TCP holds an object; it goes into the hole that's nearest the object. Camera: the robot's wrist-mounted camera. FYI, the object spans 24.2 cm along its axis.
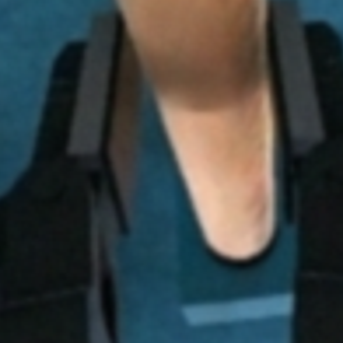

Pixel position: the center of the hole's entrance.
(239, 229)
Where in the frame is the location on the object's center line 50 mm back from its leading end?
(230, 182)
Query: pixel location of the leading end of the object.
(238, 221)
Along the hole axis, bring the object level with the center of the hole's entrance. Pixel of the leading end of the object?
(241, 237)
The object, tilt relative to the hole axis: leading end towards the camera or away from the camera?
Away
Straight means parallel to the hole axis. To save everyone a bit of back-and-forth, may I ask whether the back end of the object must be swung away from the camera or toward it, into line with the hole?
Away
